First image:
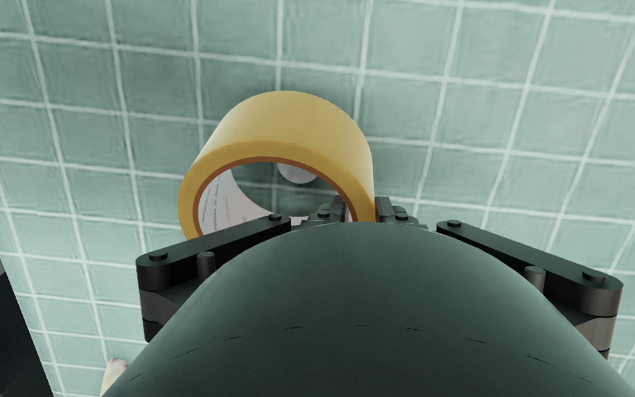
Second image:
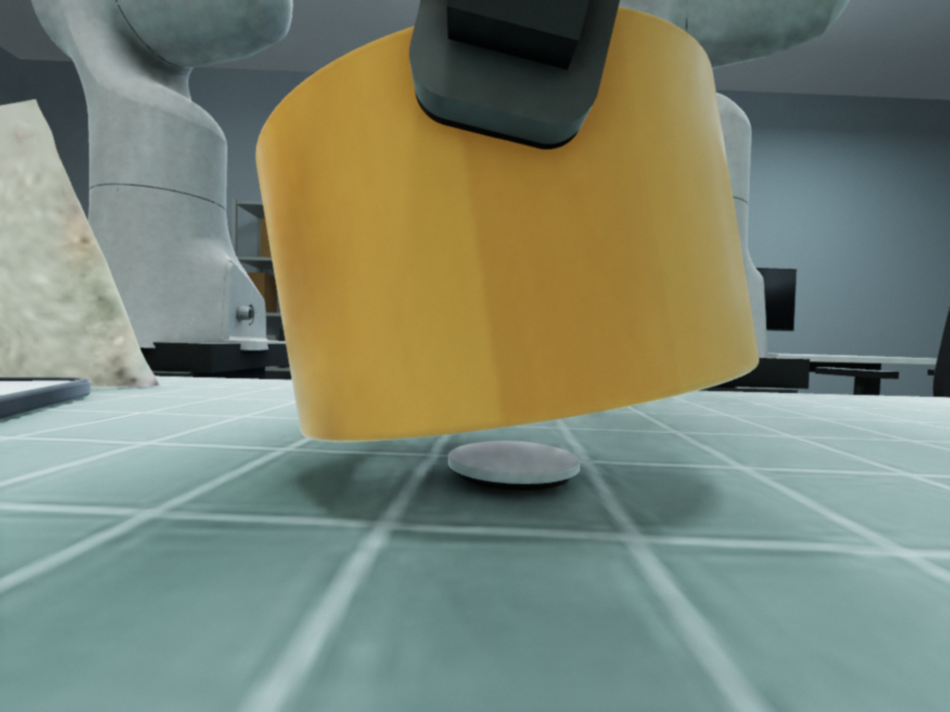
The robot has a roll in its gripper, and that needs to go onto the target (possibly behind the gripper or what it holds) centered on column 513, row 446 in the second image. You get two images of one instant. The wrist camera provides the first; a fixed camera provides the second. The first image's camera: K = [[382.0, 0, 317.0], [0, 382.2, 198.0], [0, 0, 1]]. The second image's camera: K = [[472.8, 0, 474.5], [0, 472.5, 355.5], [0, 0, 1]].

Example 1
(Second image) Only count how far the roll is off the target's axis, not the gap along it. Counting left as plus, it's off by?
-1 mm

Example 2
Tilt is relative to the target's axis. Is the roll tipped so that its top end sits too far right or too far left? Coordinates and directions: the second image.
left

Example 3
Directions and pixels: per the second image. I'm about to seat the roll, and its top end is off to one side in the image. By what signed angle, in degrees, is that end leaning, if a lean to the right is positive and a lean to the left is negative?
-11°

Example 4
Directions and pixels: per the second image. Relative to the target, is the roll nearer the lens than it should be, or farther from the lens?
Farther

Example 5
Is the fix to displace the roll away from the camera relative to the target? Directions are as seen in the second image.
No
